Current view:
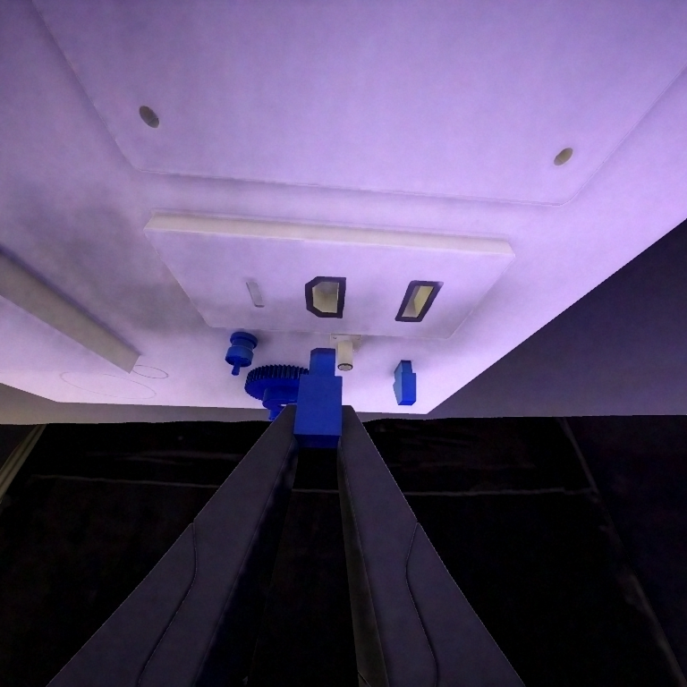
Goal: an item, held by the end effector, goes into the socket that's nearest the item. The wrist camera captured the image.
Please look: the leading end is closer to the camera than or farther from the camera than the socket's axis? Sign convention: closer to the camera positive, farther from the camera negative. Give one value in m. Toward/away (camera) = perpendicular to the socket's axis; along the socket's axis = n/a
-0.002
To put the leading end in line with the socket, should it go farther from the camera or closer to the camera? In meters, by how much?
0.002 m closer
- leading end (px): (322, 360)
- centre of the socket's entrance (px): (325, 299)
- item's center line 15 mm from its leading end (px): (320, 402)
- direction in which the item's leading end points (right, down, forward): [0.01, -0.85, 0.53]
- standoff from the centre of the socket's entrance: 0.026 m
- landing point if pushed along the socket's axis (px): (326, 302)
